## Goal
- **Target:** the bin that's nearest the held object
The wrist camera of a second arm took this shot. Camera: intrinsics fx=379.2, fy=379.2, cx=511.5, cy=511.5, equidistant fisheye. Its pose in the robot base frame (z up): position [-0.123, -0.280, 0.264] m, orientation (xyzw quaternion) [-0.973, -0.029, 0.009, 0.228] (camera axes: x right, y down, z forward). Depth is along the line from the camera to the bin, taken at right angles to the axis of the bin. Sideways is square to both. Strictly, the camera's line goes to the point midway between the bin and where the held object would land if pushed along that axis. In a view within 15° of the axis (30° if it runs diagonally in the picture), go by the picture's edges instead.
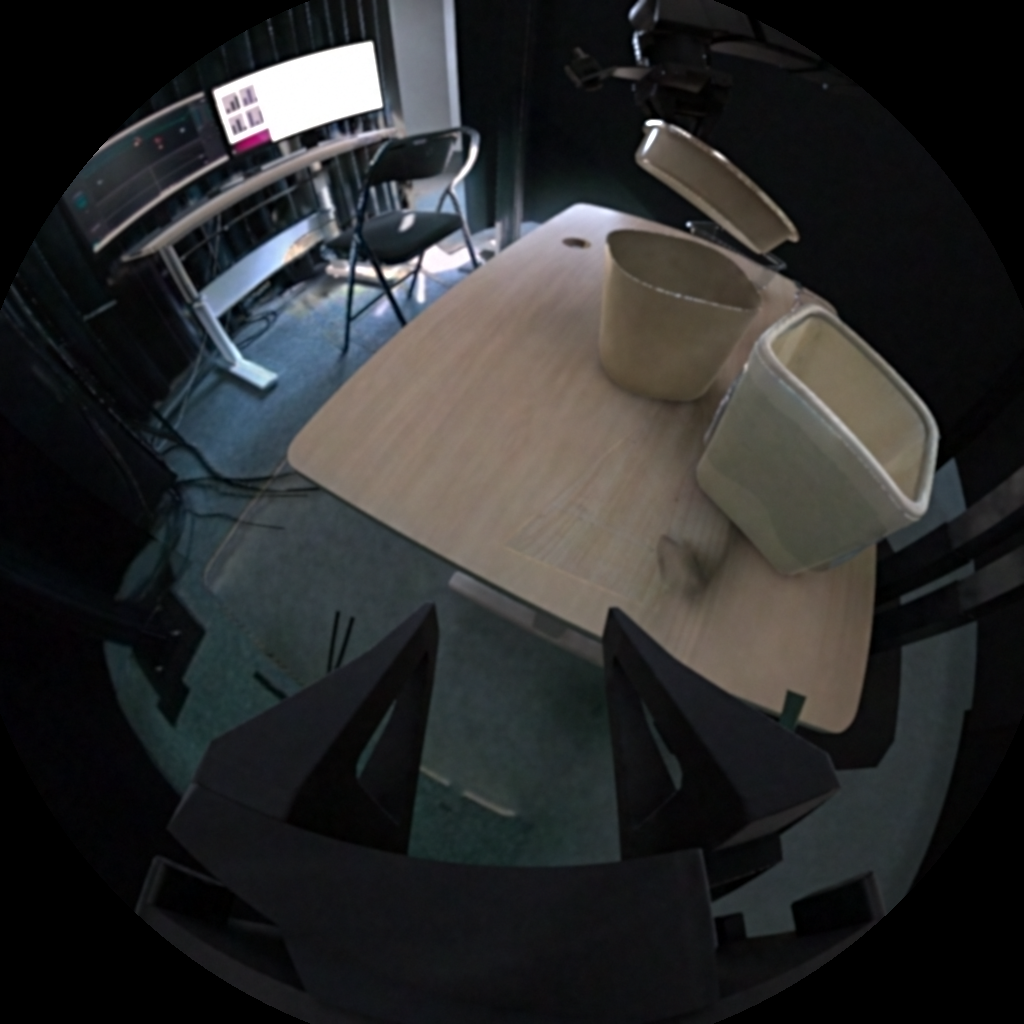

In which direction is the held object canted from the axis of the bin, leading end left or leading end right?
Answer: left

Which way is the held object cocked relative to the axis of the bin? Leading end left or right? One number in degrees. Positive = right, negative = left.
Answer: -20.7

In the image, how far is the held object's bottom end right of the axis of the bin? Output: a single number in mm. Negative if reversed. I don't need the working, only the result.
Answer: -3.6

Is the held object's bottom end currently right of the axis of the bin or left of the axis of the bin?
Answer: left

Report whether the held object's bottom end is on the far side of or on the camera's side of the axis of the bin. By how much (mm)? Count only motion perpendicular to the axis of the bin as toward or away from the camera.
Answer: Hard to tell from this view: probably between 5.0 mm to the far side and 17.0 mm to the far side. I'd look again from closer, or from another side.

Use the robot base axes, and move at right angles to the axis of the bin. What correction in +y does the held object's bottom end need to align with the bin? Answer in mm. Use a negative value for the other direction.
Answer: -12.7

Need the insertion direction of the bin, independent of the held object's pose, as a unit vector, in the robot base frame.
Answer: [0.00, 0.00, -1.00]

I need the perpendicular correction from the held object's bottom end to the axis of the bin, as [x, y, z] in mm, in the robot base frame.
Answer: [-1.3, -12.7, 0.0]

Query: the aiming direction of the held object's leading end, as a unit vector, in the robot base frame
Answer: [-0.43, -0.11, -0.90]

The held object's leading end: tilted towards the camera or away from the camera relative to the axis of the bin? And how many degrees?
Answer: towards, 16.2°

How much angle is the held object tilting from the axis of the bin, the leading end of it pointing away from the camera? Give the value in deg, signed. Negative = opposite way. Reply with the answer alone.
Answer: -16.2
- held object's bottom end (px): [698, 203]
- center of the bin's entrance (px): [685, 262]
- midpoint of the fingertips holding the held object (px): [686, 166]
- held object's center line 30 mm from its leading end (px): [717, 179]
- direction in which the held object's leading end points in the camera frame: [-0.43, 0.47, 0.77]
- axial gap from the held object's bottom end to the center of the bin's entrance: 58.4 mm
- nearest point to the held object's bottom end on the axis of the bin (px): [701, 207]
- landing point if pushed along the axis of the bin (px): [682, 257]
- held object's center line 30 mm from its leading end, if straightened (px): [706, 173]
